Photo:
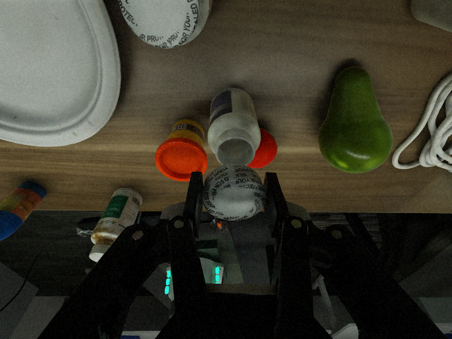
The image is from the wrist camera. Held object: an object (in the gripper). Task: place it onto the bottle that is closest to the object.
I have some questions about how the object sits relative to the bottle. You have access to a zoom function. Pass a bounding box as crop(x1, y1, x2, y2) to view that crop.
crop(180, 110, 290, 220)
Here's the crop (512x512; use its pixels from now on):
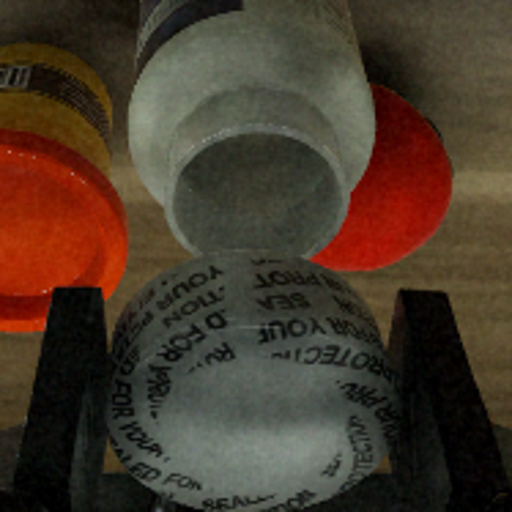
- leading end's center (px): [242, 344]
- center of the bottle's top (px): [256, 204]
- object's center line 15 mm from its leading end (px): [248, 421]
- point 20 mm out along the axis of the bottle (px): [262, 282]
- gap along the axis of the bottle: 31.2 mm
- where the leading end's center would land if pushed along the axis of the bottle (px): [236, 214]

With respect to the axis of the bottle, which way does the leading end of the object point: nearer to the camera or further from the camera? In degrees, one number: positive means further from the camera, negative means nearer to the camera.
0.8

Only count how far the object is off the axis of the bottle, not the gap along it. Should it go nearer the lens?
Yes

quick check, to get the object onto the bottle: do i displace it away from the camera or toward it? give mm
toward the camera, 2.0 mm

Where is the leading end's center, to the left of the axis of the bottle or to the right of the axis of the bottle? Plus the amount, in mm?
left, 3.5 mm
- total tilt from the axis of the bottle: 1.5 degrees
